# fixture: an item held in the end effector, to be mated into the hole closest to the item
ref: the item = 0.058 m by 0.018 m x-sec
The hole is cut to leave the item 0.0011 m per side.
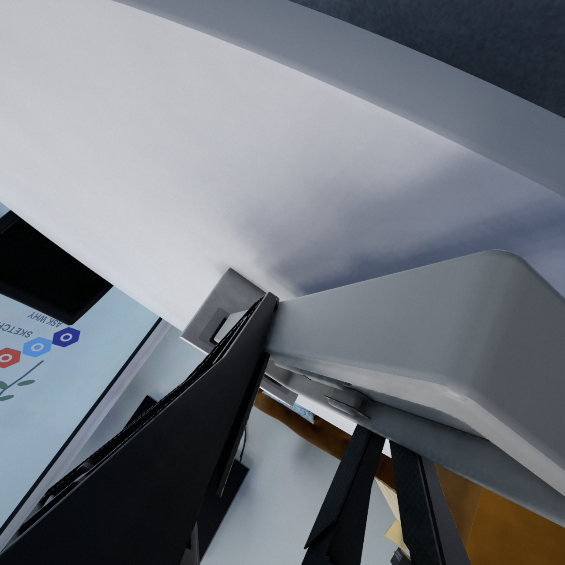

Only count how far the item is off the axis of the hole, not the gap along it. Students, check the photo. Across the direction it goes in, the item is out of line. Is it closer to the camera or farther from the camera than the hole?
Closer
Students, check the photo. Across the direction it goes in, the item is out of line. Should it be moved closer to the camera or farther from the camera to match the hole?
Farther
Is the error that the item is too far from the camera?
No
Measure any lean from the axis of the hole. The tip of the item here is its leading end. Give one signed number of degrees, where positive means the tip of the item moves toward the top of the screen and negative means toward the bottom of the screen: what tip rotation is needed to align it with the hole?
-2
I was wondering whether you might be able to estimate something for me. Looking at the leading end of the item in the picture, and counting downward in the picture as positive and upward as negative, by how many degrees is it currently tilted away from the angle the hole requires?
-2°
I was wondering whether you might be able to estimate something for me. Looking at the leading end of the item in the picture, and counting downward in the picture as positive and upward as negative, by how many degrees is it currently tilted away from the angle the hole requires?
-2°
